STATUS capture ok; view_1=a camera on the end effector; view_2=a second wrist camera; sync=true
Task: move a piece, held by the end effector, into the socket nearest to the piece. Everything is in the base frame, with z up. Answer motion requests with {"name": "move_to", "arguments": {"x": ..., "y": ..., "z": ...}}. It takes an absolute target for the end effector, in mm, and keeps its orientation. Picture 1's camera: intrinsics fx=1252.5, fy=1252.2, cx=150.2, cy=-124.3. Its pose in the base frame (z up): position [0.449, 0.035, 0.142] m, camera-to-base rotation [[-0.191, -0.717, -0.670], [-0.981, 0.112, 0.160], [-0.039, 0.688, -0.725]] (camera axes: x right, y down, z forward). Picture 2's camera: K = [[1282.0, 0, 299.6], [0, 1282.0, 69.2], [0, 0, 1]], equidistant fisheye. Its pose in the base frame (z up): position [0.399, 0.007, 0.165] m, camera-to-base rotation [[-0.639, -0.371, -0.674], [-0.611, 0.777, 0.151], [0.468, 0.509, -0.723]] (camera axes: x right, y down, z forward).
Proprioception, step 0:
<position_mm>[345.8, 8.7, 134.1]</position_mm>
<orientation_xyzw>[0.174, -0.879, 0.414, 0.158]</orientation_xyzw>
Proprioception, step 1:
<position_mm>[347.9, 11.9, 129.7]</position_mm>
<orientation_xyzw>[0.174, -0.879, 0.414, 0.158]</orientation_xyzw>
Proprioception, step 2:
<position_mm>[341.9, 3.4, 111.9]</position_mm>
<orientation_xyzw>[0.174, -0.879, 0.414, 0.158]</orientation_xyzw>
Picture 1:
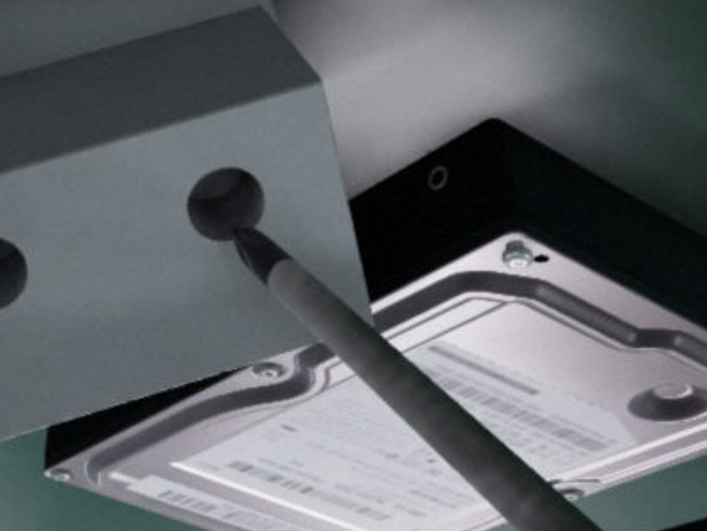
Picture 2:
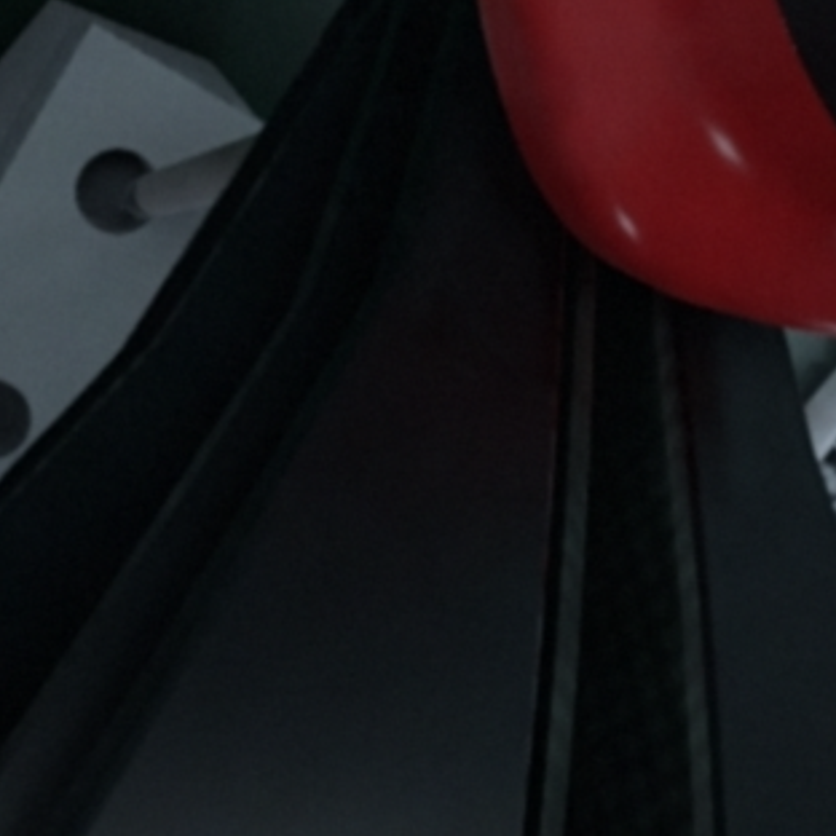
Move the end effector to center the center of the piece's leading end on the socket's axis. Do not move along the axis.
{"name": "move_to", "arguments": {"x": 342.3, "y": 3.1, "z": 111.6}}
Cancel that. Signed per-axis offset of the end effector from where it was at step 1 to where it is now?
[-6.0, -8.5, -17.8]
